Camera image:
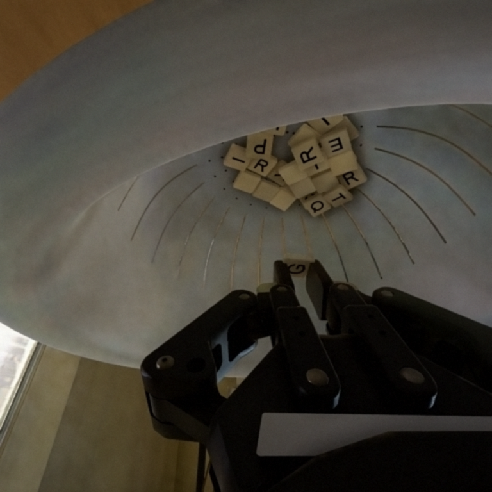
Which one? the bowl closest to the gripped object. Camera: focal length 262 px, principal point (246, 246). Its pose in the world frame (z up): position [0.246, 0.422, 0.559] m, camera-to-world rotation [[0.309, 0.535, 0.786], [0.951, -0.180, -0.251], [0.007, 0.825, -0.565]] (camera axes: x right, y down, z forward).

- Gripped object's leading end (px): (295, 263)
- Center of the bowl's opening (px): (294, 235)
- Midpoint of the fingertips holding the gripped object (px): (295, 274)
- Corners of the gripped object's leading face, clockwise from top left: (285, 252), (314, 255), (303, 273), (276, 270)
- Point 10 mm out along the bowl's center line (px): (296, 249)
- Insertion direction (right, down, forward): [-0.01, -0.83, 0.56]
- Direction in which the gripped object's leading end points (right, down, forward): [-0.01, -0.76, 0.65]
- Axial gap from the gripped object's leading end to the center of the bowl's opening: 13.2 mm
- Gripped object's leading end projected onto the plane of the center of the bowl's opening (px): (292, 246)
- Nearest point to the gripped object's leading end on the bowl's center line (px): (297, 253)
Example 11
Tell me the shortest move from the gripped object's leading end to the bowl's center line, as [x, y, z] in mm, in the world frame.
[-11.4, 3.1, 0.0]
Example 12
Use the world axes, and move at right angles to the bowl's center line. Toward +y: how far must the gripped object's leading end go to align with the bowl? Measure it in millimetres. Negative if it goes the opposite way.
3.1
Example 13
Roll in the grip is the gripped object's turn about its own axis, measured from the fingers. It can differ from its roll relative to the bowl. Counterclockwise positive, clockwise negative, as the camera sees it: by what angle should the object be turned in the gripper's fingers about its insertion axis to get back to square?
12°
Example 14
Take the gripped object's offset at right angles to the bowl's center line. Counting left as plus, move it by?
-2.1 mm
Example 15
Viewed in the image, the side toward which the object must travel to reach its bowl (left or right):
Right
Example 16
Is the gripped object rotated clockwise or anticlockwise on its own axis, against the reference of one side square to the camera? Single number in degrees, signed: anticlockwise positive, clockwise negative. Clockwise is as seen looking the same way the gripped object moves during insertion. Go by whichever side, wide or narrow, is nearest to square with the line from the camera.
-25
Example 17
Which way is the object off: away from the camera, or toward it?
away
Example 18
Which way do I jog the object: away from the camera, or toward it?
toward
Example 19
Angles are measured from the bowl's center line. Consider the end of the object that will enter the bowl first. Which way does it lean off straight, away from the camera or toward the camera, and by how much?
Away from the camera, 6°
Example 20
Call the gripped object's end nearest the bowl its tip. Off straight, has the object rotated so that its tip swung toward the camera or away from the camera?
Away from the camera
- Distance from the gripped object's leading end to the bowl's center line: 11.8 mm
